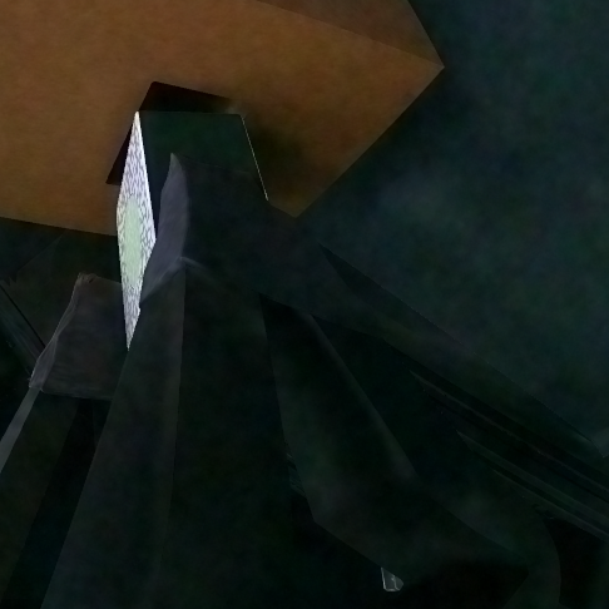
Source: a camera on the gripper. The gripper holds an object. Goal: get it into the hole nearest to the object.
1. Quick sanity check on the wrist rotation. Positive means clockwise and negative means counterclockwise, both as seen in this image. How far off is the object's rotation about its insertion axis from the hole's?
-9°
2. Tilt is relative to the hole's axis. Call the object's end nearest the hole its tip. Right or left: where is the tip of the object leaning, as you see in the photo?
left
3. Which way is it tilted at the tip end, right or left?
left
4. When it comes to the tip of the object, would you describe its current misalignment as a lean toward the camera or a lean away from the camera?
Away
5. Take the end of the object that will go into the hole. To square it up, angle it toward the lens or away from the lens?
Toward the lens
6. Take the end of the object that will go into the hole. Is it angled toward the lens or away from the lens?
Away from the lens
